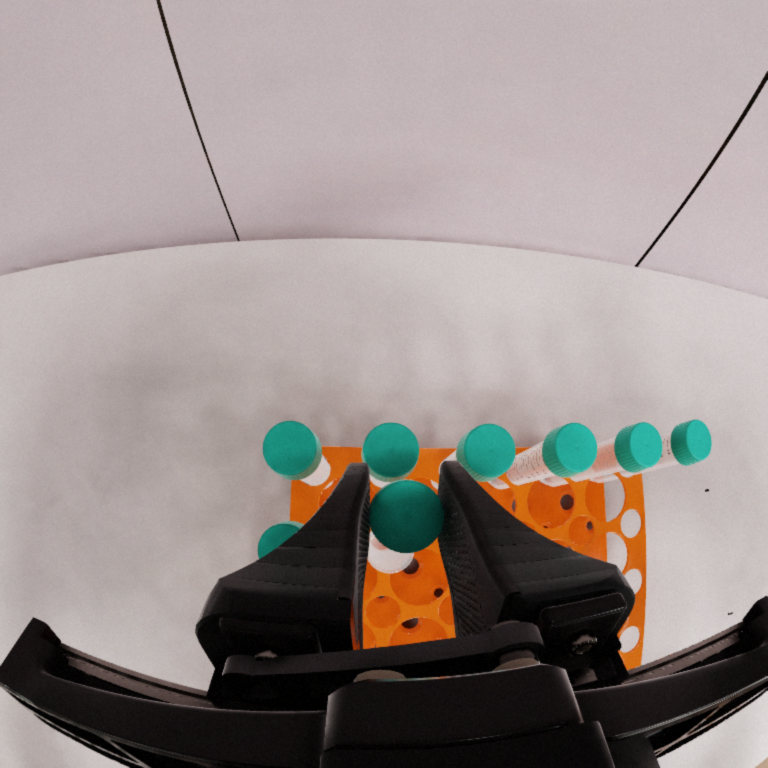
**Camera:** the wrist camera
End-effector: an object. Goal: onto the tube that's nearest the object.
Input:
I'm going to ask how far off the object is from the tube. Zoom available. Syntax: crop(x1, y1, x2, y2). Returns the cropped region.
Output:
crop(310, 430, 500, 620)
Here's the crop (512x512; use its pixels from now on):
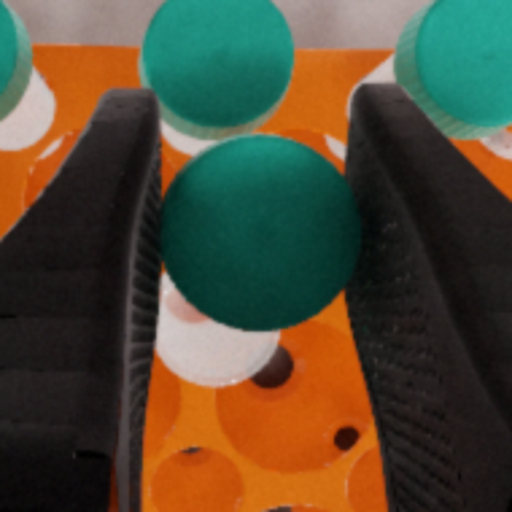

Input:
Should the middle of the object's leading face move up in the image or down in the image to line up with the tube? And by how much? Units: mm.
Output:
11.8 mm down

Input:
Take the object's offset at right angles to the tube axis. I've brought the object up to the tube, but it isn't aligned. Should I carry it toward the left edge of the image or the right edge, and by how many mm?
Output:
The left edge, 3.4 mm

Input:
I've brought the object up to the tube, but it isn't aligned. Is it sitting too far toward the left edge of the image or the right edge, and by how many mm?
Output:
The right edge, 3.4 mm

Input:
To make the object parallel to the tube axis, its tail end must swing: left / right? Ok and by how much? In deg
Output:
2.0 degrees right
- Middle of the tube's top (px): (215,323)
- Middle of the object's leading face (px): (256,230)
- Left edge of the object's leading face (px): (157,230)
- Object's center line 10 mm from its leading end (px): (261,233)
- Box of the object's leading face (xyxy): [157, 134, 353, 326]
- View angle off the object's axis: 3.5 degrees
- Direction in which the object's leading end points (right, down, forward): [0.00, 0.30, 0.95]
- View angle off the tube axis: 5.4 degrees

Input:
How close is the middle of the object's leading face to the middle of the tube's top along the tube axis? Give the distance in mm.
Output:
Hard to tell from nearly end-on: about 10 to 25 mm. A side view would settle it.
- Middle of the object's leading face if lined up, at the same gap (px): (225,338)
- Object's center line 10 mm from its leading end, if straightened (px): (265,229)
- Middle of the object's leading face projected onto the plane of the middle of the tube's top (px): (242,231)
